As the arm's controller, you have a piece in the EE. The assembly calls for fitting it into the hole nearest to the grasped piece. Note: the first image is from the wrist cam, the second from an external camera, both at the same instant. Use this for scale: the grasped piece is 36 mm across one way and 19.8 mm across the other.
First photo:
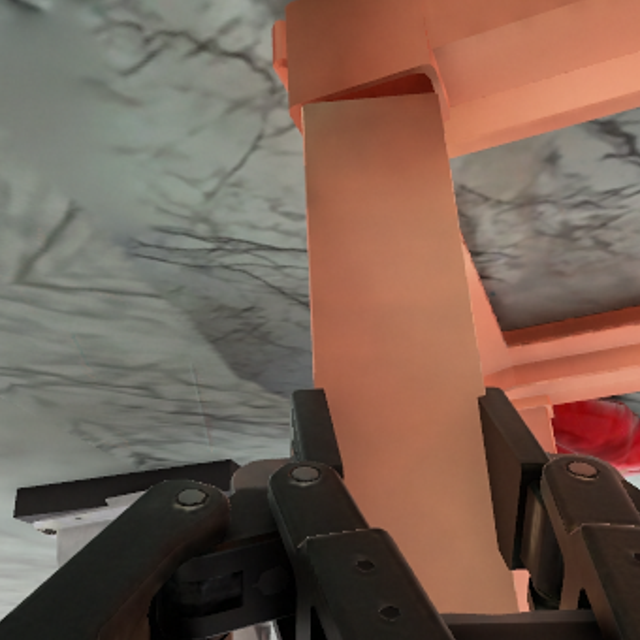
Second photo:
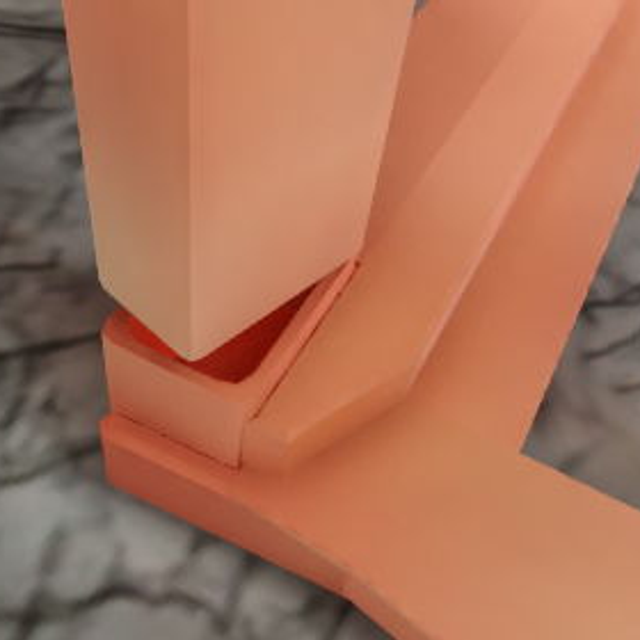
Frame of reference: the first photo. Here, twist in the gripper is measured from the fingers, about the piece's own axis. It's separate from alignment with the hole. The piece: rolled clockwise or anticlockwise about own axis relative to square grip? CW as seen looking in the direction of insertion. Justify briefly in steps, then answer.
Across its leading end, its midline runs from (303, 129) to (437, 118)
Square in the fingers, that would run from (303, 123) to (435, 124)
So it's rolled about 7° anticlockwise
So: anticlockwise
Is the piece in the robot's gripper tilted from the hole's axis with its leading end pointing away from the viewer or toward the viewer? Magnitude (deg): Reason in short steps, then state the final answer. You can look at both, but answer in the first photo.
Leading end at (370, 124)
50 mm back along its center line: (385, 282)
If it were straight, that would be at (385, 284)
The difference has a component of 1.6 px toward the viewer
At about 2.04 px/mm, that's 1.6 / 2.04 = 0.8 mm
Its back end leans asin(0.8 / 50) = 1° that way, so its leading end points away from the viewer
So: 1 deg away
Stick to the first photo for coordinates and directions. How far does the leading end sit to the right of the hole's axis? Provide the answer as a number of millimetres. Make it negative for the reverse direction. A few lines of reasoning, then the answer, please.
Leading end at (370, 124), hole at (370, 114)
Gap along the axis ≈ 4.0 mm
Pushed straight in, it lands at (368, 113)
Its miss has a component of 1.3 px to the left
Scale that way ≈ 3.69 px/mm
Offset = 1.3 / 3.69 = 0.4 mm
So: -0.4
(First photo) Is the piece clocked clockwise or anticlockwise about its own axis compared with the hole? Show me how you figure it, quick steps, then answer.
Across its leading end, its midline runs from (303, 129) to (437, 118)
Matched to the hole, that would run from (308, 142) to (435, 104)
So it's rolled about 18° clockwise
So: clockwise
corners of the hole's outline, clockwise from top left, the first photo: (294, 110), (427, 68), (445, 118), (320, 154)
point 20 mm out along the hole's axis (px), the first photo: (376, 172)
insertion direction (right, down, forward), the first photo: [-0.03, -0.89, 0.46]
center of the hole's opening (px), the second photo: (242, 281)
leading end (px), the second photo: (238, 263)
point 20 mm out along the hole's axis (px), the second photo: (249, 186)
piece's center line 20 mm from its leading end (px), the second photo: (244, 161)
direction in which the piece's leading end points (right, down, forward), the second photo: [-0.26, 0.54, 0.80]
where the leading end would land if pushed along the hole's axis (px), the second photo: (237, 280)
